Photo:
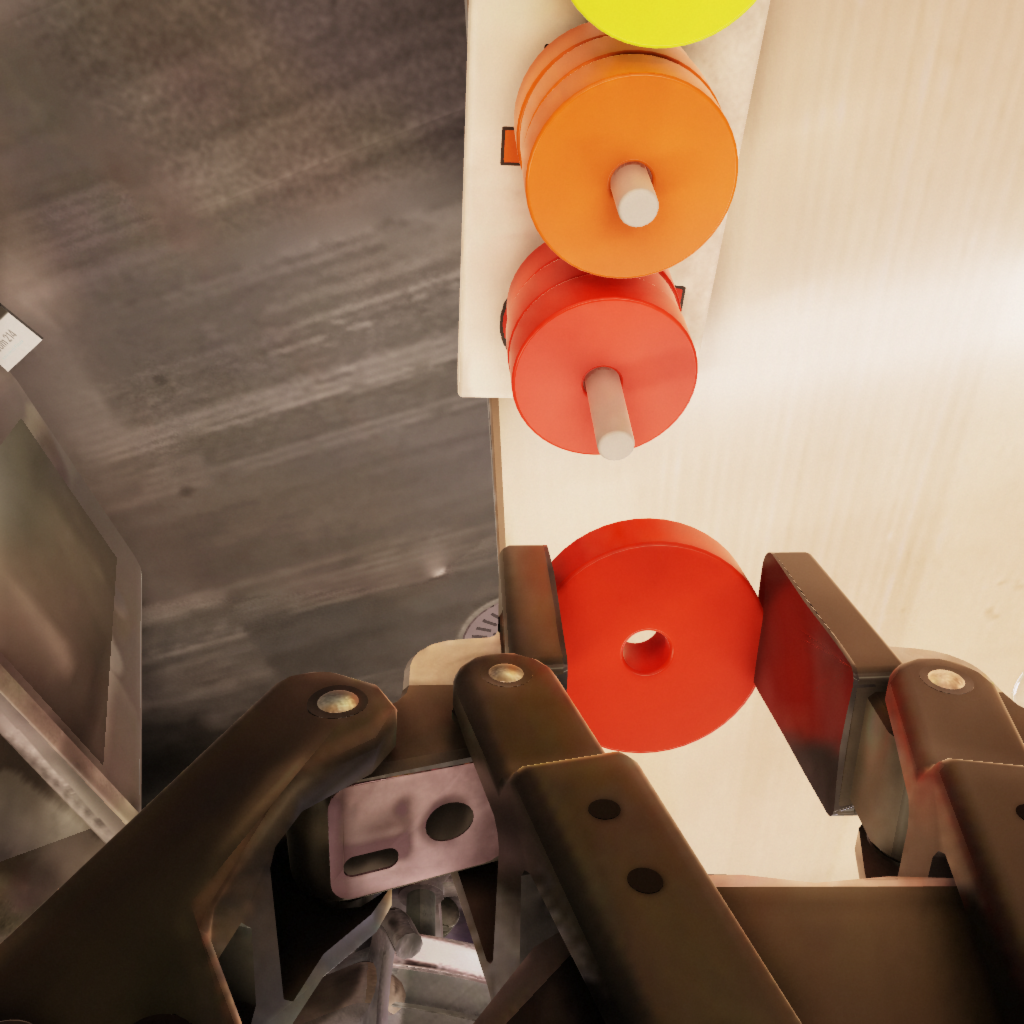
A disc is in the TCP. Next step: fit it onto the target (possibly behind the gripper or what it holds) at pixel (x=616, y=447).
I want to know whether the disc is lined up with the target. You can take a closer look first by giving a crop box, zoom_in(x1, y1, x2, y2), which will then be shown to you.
zoom_in(430, 330, 850, 750)
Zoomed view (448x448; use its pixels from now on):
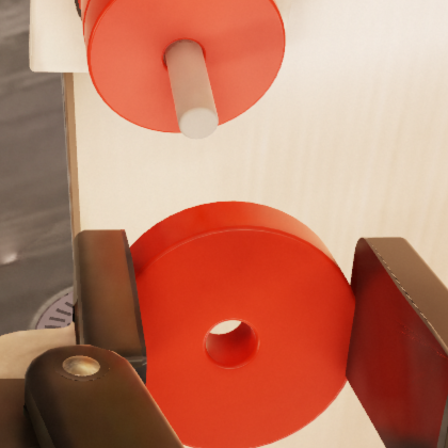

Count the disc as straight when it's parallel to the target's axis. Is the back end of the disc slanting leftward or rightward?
It slants rightward.

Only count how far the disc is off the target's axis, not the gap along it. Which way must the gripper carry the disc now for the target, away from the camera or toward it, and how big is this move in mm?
Toward the camera, 9.0 mm.

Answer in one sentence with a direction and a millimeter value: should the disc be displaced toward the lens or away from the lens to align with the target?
It should be displaced 9.0 mm toward the lens.

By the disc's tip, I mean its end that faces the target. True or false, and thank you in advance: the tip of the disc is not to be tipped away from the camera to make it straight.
True

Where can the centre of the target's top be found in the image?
(199, 124)

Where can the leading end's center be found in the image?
(223, 311)

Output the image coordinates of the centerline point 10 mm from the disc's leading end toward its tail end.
(234, 344)

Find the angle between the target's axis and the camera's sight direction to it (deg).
37.6

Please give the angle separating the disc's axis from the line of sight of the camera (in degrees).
29.1

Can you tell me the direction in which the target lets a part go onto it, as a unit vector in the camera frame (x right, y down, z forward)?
[-0.05, -0.64, 0.76]

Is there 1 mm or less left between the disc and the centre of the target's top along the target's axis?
No

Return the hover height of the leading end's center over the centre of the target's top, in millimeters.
35.2

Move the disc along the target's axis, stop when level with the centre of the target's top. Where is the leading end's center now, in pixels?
(193, 167)
